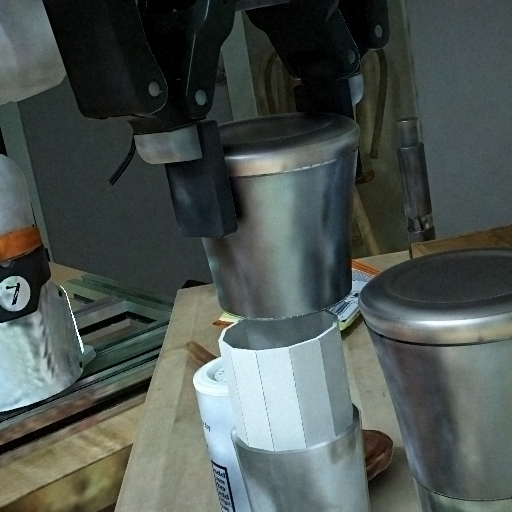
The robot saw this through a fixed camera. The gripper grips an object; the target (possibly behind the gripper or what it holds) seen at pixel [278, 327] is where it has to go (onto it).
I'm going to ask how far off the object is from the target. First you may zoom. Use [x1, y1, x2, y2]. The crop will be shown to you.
[130, 100, 430, 400]
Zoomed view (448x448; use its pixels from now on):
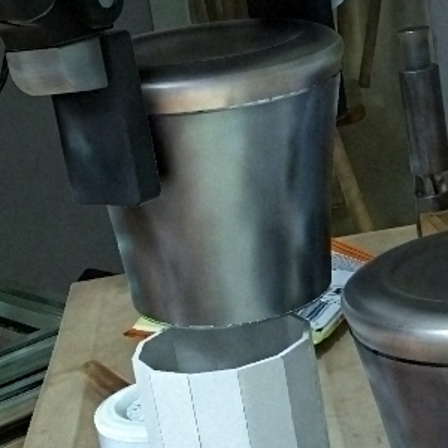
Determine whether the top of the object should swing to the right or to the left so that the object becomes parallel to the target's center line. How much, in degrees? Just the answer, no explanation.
left, 3°
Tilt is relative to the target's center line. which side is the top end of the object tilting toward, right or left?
right
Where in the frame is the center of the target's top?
(221, 340)
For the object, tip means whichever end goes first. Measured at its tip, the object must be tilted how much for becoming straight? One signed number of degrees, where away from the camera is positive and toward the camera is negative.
-2°
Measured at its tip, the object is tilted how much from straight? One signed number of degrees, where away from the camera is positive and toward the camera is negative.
+2°
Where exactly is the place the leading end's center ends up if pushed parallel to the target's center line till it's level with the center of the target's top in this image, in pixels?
(237, 320)
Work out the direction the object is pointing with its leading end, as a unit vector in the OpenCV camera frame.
[0.13, 0.95, 0.30]
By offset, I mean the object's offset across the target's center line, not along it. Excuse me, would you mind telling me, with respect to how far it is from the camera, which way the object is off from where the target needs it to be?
Too far from the camera
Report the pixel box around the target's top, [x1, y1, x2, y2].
[133, 308, 310, 376]
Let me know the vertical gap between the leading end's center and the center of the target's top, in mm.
8 mm
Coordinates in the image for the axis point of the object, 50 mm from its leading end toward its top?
(206, 90)
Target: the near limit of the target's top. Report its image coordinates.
(226, 372)
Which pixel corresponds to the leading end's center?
(232, 291)
